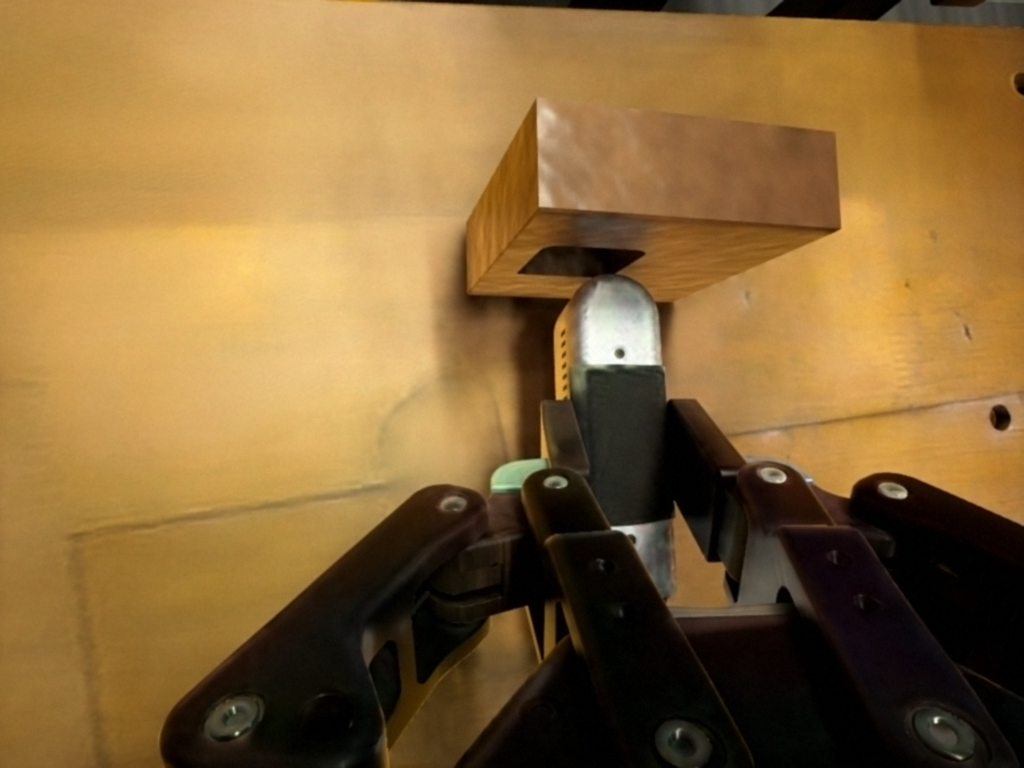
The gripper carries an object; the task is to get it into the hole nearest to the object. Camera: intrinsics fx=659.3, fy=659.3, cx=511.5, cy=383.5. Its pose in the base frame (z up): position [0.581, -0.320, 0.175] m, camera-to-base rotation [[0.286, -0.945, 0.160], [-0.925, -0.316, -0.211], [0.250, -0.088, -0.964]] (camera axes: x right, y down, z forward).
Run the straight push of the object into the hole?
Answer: No. Tilt the object's back end 5.2° to the far side, pivoting on its leading end. Roll it 7.6° clockwise, as seen from its back end. Move the object 5.6 mm left and 16.1 mm to the near side. Then slide it straight in.

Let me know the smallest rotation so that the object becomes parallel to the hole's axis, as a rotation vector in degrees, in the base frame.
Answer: [2, -5, 1]

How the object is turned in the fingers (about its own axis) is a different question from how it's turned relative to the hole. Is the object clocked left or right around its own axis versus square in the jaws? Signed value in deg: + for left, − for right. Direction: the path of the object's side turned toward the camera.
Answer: -5.2

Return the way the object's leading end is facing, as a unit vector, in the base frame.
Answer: [0.95, 0.30, -0.09]

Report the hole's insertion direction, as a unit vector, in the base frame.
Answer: [0.95, 0.31, 0.00]

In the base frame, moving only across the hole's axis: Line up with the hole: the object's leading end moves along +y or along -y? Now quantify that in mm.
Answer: +y, 10.6 mm

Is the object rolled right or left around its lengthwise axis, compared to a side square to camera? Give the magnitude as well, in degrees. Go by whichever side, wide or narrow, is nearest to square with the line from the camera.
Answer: right, 15.4°

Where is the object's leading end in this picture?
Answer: (602, 285)

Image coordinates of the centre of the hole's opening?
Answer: (579, 263)

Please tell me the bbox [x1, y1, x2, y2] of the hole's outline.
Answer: [515, 244, 652, 278]

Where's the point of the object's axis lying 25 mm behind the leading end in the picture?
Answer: (607, 377)

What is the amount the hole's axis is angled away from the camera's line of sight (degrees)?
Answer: 74.9°

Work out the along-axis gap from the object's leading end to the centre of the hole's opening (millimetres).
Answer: 2.1 mm

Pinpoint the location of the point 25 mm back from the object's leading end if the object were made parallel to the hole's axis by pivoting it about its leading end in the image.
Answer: (605, 378)

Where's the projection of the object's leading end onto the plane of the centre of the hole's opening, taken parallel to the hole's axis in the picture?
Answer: (602, 277)
